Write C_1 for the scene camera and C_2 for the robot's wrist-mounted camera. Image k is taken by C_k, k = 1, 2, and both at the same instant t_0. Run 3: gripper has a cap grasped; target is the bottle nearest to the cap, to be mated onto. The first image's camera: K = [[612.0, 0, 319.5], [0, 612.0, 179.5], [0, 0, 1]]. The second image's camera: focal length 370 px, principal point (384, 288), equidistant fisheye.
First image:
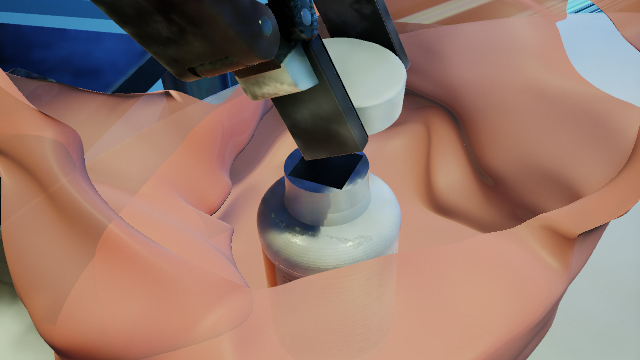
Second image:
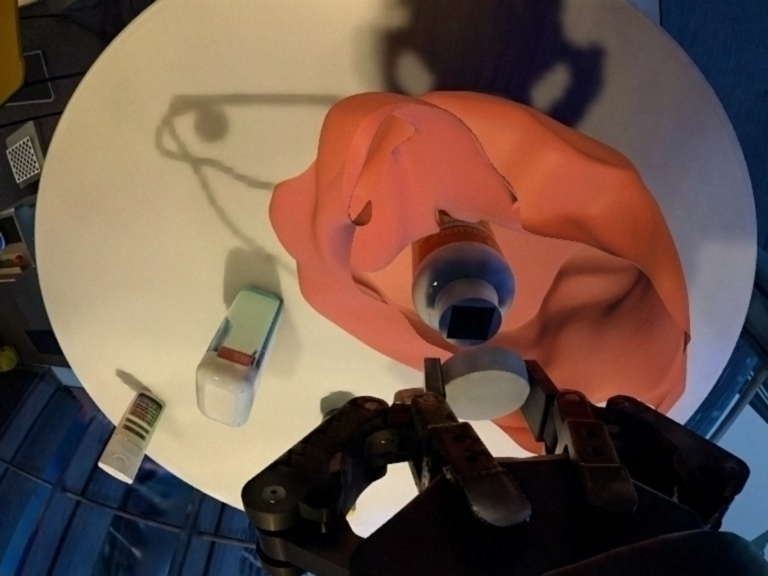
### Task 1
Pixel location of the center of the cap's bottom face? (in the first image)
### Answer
(343, 99)
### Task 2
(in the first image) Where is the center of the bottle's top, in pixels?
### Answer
(326, 165)
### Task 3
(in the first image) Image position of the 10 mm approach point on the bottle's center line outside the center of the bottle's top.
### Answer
(325, 142)
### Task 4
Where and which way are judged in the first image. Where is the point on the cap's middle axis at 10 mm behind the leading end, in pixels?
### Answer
(344, 74)
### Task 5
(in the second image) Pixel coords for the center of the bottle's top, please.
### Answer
(470, 323)
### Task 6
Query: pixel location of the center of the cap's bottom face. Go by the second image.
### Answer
(481, 375)
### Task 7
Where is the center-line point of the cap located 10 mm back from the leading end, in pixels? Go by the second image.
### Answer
(483, 394)
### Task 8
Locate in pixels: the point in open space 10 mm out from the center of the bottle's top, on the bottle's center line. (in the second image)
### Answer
(473, 337)
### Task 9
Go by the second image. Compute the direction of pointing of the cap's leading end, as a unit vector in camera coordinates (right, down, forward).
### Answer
[0.08, -0.65, 0.76]
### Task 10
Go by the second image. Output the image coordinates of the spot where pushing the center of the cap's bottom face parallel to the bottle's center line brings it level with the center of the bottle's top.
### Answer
(473, 333)
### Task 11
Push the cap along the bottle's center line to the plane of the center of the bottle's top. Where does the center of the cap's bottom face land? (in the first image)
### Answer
(344, 165)
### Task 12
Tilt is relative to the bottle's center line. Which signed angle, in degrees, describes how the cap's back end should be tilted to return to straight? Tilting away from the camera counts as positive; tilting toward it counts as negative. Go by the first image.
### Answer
+4°
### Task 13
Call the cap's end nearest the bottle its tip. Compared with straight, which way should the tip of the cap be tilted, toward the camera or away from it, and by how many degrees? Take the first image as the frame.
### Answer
Toward the camera, 4°
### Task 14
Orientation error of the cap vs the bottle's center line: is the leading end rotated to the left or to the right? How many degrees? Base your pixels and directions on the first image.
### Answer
4° left
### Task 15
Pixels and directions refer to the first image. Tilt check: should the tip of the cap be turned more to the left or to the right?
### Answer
right
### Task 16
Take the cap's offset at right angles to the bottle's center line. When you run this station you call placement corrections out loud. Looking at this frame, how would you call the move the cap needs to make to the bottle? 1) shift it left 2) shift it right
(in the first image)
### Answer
1
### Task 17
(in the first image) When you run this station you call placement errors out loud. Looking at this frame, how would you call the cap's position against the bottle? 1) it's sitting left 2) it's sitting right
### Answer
2
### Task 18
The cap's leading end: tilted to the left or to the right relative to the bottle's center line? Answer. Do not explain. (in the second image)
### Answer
Right
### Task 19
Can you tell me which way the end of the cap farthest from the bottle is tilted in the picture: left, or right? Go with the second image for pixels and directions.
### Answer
Left
